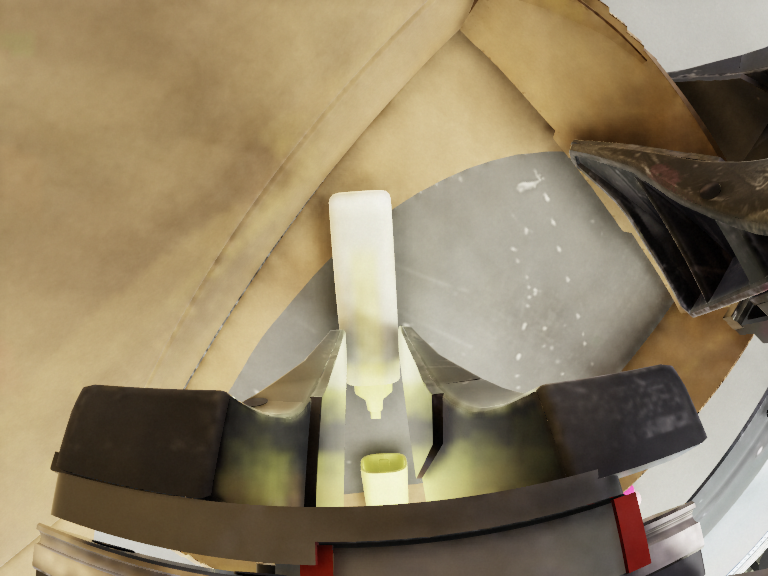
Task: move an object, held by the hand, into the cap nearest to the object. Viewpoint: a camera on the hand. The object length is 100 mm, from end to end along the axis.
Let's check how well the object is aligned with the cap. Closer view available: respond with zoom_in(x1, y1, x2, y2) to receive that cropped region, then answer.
zoom_in(270, 330, 450, 510)
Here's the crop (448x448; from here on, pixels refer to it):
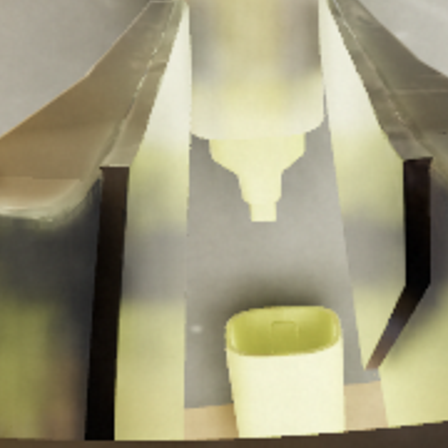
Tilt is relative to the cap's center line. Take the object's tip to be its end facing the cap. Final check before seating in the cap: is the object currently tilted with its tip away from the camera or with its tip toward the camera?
It is tilted with its tip 3° away from the camera.
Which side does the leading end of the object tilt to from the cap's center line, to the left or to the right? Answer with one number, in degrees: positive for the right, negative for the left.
0
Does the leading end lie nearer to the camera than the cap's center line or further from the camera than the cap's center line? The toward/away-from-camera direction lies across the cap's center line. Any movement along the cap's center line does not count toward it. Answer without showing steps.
Nearer
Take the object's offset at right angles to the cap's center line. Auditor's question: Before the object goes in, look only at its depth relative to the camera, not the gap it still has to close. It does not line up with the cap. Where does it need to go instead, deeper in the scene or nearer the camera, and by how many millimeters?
Deeper in the scene, 2.9 mm
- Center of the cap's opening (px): (282, 330)
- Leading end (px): (263, 219)
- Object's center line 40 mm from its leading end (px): (248, 26)
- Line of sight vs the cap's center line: 48°
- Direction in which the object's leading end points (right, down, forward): [0.05, 0.95, 0.31]
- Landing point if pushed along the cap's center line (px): (275, 340)
